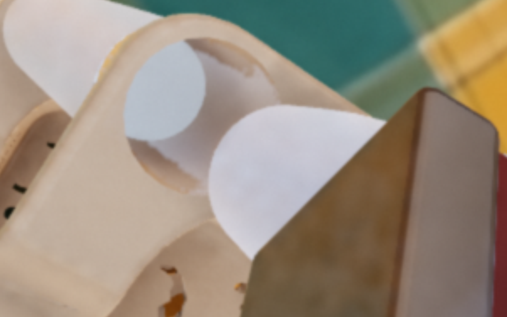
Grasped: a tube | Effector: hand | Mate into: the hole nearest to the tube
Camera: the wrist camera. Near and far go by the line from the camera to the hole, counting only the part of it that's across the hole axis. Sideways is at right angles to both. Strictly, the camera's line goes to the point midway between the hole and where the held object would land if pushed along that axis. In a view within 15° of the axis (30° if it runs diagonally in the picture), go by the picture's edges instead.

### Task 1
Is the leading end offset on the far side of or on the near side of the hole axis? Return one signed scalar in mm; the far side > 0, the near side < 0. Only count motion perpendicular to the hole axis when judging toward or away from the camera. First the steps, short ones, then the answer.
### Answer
Leading end at (283, 182), hole at (203, 117)
Gap along the axis ≈ 12.0 mm
Pushed straight in, it lands at (253, 163)
Its miss has a component of 66.0 px to the far side
Scale that way ≈ 9.43 px/mm
Offset = 66.0 / 9.43 = 7.0 mm
So: +7.0
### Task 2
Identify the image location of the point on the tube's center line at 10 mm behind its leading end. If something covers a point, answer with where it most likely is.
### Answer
(312, 196)
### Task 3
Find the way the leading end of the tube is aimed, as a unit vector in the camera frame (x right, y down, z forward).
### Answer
[-0.39, -0.20, 0.90]
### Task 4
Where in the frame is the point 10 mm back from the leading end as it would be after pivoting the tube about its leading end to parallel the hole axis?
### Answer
(312, 199)
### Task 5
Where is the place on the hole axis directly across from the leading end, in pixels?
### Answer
(230, 133)
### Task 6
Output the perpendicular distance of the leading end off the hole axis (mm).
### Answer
7.2
